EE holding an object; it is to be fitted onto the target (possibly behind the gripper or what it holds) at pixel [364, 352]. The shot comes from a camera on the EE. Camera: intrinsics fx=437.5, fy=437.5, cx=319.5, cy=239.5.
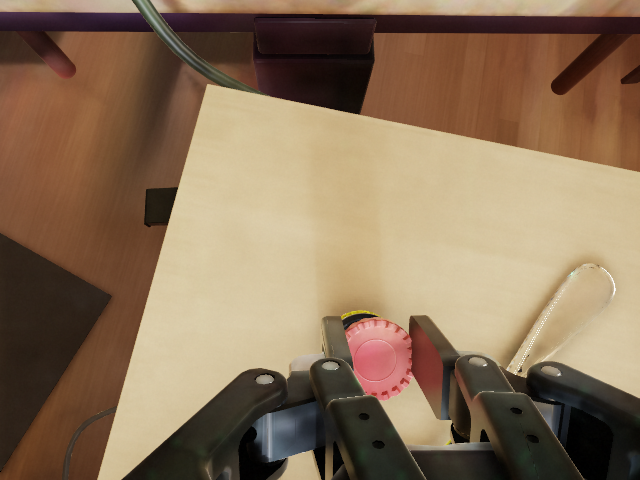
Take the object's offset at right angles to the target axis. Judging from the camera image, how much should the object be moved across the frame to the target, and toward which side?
2 mm toward the left

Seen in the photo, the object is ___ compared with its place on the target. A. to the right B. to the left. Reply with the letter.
A

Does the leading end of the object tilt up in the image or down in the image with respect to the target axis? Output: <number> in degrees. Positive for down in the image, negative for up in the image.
-15

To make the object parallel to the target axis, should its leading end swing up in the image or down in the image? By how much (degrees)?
15° down

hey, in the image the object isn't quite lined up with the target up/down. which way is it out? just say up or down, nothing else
down

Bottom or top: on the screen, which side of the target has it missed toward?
bottom

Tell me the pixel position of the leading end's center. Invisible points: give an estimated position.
(373, 356)

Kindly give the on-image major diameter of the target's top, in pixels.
81

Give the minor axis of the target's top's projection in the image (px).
77

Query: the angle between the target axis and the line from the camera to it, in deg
9

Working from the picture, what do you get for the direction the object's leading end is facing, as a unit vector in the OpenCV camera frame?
[-0.06, -0.06, 1.00]

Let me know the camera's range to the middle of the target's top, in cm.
18.6 cm

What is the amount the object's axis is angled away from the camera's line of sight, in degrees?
21

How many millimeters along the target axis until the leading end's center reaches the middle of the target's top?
Can't tell exactly when looking along the axis: probably 2 to 21 mm. A side view would help.

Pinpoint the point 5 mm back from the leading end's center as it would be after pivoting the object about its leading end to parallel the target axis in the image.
(375, 357)

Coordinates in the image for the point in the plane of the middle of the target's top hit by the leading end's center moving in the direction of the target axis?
(370, 355)

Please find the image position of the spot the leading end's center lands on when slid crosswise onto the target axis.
(367, 353)
